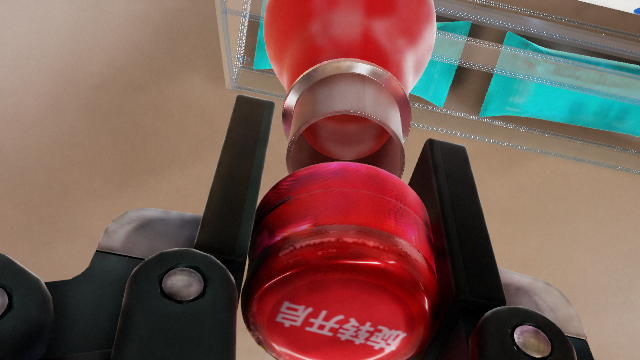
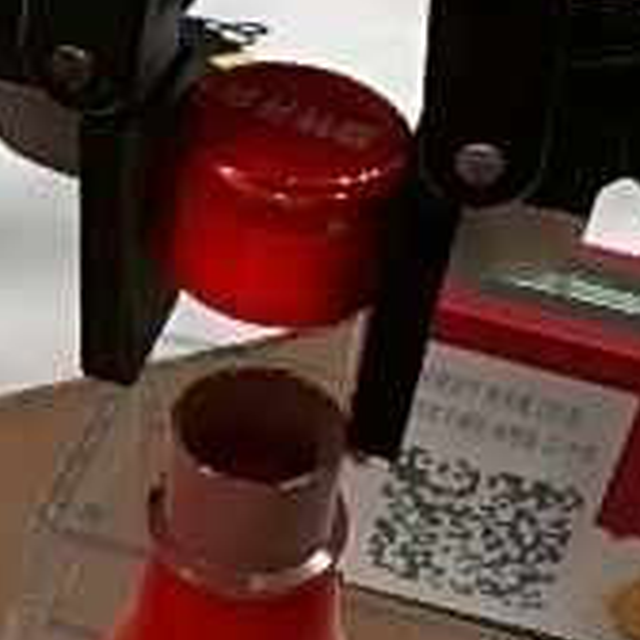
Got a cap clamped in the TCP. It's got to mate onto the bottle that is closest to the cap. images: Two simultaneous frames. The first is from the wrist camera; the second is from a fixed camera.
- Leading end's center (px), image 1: (340, 229)
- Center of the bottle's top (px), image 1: (345, 163)
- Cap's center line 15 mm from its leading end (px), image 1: (341, 302)
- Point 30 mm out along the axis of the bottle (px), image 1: (342, 266)
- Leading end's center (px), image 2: (276, 252)
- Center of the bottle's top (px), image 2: (259, 421)
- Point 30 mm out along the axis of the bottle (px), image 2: (283, 229)
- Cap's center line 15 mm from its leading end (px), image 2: (292, 148)
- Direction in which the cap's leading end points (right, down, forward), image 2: [-0.13, 0.74, 0.66]
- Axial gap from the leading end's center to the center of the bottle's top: 25 mm
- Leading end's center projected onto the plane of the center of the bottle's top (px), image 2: (257, 405)
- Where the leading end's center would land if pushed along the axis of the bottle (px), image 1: (343, 149)
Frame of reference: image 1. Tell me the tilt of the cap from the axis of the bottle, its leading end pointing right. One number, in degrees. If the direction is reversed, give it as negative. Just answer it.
-1
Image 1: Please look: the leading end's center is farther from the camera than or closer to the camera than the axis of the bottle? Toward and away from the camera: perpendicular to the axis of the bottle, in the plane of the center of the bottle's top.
Closer
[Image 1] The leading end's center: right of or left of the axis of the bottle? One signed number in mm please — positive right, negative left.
0
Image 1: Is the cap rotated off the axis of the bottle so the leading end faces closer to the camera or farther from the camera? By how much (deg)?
Closer, 5 degrees
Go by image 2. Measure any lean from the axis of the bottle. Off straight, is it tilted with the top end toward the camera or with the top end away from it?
Top toward
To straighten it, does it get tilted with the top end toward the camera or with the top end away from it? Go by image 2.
Top away
